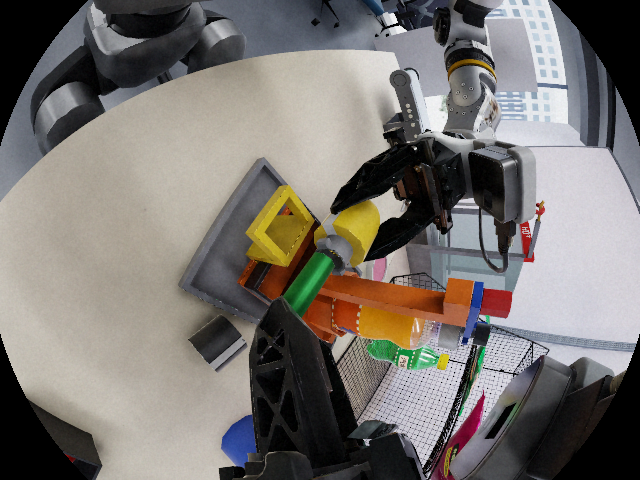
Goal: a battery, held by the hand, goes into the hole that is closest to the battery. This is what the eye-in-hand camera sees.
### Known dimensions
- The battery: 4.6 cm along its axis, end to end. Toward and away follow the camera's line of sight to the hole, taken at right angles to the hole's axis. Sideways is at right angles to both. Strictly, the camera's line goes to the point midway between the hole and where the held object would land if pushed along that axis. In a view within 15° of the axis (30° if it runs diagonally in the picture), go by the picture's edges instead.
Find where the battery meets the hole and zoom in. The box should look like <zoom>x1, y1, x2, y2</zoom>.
<zoom>260, 210, 370, 320</zoom>
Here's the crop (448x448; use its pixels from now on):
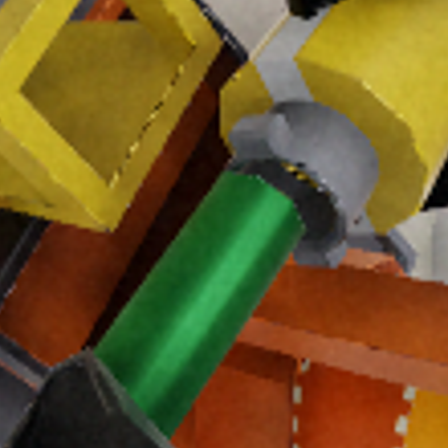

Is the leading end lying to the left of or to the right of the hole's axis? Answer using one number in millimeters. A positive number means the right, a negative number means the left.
-2.6

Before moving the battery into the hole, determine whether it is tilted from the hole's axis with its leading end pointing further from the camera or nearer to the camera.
Nearer

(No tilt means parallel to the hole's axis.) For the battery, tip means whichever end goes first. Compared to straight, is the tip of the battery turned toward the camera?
Yes
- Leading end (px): (261, 204)
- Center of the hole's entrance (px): (282, 205)
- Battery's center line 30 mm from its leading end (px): (144, 375)
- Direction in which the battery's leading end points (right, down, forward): [0.51, -0.69, 0.52]
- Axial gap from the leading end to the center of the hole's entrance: 1.9 mm
